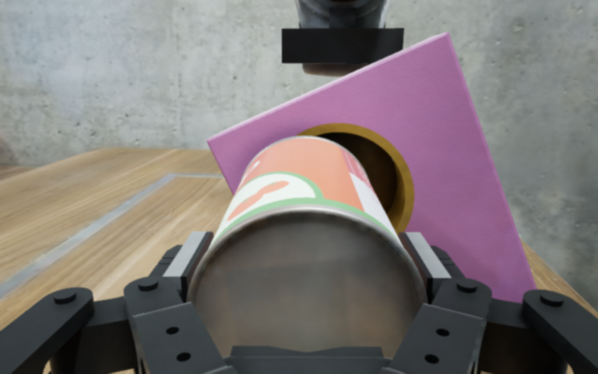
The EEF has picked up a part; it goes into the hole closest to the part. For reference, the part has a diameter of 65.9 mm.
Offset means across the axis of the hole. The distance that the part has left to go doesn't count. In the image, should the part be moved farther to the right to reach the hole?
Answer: Yes

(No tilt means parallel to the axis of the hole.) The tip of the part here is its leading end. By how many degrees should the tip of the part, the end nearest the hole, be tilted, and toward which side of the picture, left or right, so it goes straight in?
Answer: 4.2° to the right

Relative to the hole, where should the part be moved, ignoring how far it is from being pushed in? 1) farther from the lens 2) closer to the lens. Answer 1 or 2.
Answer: 2
